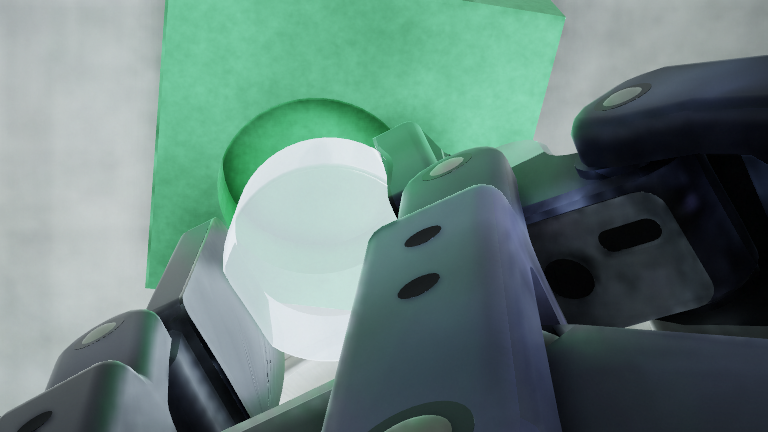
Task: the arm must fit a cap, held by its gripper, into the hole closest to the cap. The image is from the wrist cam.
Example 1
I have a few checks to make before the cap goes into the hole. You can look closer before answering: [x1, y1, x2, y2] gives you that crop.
[210, 0, 570, 360]
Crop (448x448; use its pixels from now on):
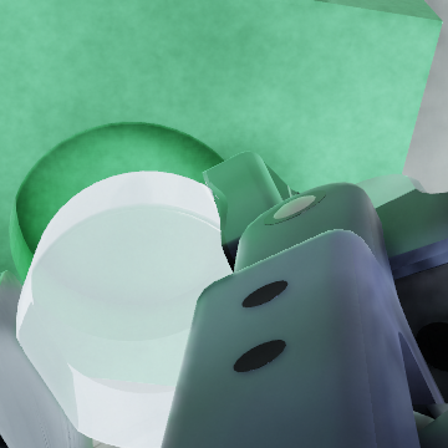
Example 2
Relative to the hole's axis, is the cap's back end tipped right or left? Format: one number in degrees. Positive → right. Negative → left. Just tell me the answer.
-1
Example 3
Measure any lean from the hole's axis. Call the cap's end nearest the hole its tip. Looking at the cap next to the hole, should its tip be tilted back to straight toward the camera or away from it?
Its tip should be tilted back toward the camera.
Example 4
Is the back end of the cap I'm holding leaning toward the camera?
Yes.
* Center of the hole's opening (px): x=132, y=236
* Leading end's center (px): x=148, y=285
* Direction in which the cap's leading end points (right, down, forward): [-0.06, -0.28, 0.96]
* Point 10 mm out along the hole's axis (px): x=132, y=270
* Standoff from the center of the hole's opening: 15 mm
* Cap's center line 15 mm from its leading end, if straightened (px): x=151, y=347
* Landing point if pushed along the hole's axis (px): x=146, y=235
